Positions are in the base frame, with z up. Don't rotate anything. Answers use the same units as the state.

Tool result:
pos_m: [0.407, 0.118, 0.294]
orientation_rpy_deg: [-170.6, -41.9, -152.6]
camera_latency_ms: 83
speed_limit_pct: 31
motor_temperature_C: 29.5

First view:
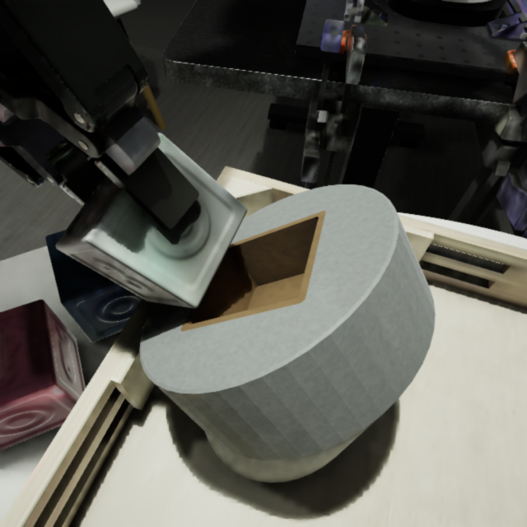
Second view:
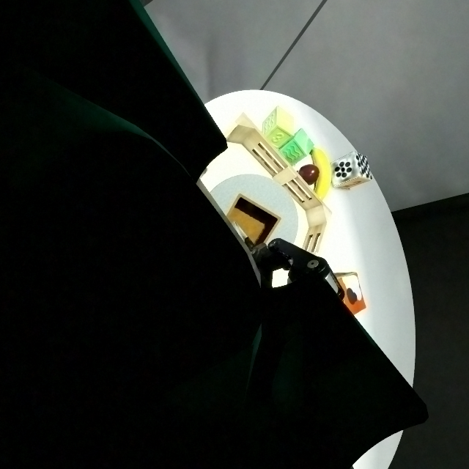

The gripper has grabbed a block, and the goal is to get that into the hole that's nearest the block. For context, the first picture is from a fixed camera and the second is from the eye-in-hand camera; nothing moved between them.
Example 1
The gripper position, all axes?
[0.407, 0.118, 0.294]
